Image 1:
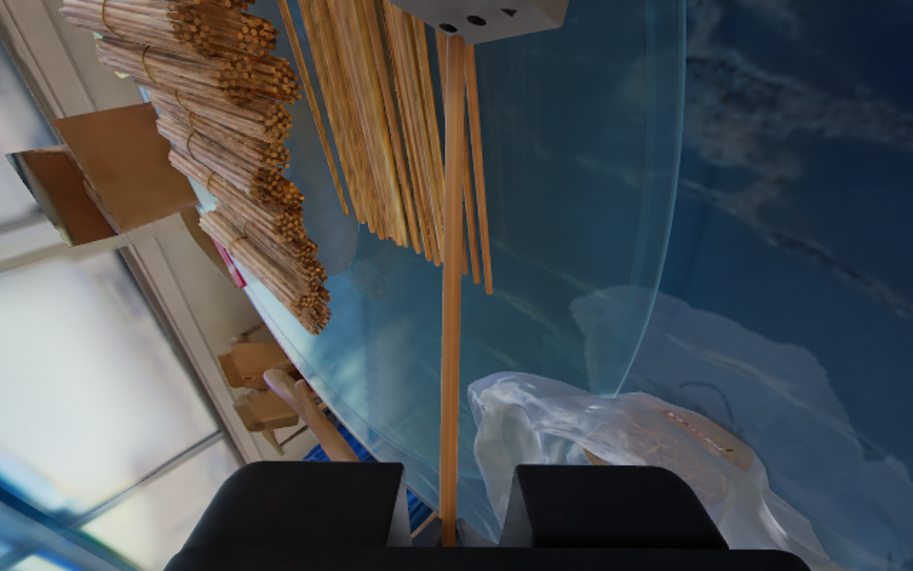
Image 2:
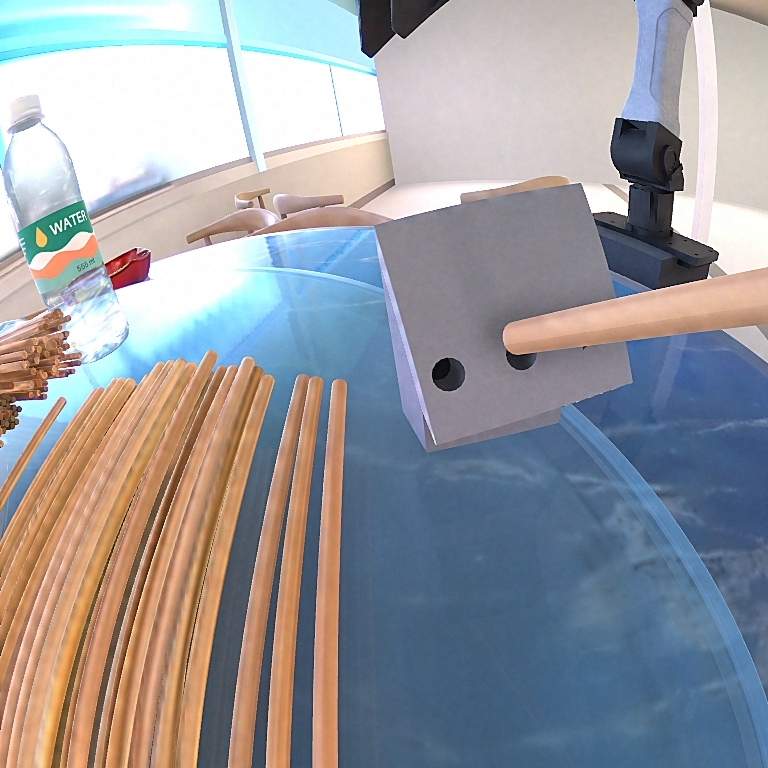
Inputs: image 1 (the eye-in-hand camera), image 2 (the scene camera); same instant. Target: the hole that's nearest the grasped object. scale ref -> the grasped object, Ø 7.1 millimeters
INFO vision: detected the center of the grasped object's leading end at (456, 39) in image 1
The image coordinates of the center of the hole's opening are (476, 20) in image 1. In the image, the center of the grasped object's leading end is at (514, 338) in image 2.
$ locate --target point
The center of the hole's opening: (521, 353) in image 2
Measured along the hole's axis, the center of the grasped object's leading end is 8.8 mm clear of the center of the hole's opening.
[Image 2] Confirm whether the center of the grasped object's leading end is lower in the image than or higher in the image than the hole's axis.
higher
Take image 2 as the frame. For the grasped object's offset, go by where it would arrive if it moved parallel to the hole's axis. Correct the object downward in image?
Yes
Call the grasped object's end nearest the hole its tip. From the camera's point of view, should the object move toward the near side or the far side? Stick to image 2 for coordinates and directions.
Toward the far side.
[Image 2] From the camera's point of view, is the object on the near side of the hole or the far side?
The near side.
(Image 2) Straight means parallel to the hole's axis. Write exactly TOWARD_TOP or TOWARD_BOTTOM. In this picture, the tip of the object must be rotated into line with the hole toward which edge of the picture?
TOWARD_TOP
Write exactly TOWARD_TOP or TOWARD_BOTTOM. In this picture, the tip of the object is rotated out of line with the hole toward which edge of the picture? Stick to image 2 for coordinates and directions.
TOWARD_BOTTOM
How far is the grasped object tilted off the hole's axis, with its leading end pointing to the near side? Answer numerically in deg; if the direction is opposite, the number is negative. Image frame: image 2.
20.2
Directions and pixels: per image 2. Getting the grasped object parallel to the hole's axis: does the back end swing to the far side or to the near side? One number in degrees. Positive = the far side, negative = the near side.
-20.2
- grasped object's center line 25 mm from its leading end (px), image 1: (455, 98)
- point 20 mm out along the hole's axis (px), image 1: (464, 73)
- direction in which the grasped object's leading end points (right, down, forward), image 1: [0.02, -0.99, 0.14]
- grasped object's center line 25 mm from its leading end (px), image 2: (603, 322)
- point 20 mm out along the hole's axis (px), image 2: (554, 359)
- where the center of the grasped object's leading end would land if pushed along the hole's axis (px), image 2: (503, 338)
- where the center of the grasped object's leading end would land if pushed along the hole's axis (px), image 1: (461, 16)
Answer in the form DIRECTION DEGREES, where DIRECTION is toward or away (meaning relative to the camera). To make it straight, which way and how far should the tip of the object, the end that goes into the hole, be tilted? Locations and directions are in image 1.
toward 19.4
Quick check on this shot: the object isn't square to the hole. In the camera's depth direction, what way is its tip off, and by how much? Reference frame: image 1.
Away from the camera, 19.4°
